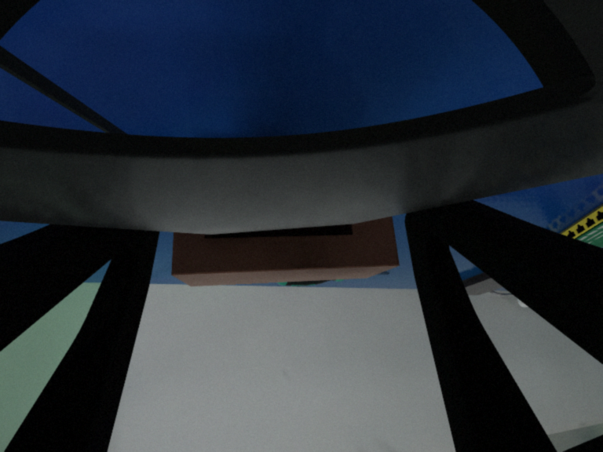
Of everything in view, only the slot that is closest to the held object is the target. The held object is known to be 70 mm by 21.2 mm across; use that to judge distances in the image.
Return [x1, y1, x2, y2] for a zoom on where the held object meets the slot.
[100, 0, 450, 350]
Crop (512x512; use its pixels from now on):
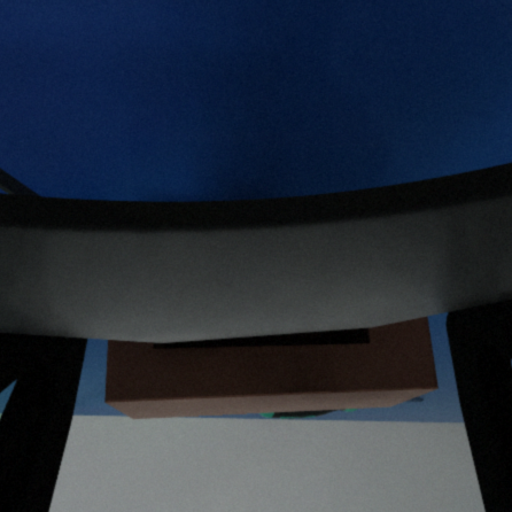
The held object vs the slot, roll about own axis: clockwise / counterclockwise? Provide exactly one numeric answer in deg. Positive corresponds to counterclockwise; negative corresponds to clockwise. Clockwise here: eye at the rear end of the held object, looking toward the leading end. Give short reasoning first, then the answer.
Across its leading end, its midline runs from (158, 310) to (369, 296)
Matched to the slot, that would run from (158, 306) to (370, 300)
So it's rolled about 2° counterclockwise
=> 2
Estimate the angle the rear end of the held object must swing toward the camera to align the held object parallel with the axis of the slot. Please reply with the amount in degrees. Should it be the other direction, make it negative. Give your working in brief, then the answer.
Leading end at (266, 303)
50 mm back along its center line: (268, 281)
If it were straight, that would be at (285, 229)
The difference has a component of 51.3 px toward the camera
At about 3.97 px/mm, that's 51.3 / 3.97 = 12.9 mm
Its rear end leans asin(12.9 / 50) = 15° that way, so its leading end points away from the camera
=> -15
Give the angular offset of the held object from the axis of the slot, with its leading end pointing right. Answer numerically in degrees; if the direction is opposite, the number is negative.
1
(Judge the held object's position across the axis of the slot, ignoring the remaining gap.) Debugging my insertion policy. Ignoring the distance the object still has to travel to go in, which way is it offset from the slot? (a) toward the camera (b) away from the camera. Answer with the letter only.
a
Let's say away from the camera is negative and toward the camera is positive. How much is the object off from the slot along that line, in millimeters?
+1.8 mm
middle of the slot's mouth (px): (264, 309)
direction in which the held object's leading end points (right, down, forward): [-0.07, 0.04, 1.00]
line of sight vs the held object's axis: 6°
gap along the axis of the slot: 11.4 mm
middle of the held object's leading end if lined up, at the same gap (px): (266, 298)
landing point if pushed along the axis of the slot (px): (263, 314)
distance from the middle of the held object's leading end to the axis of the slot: 1.8 mm
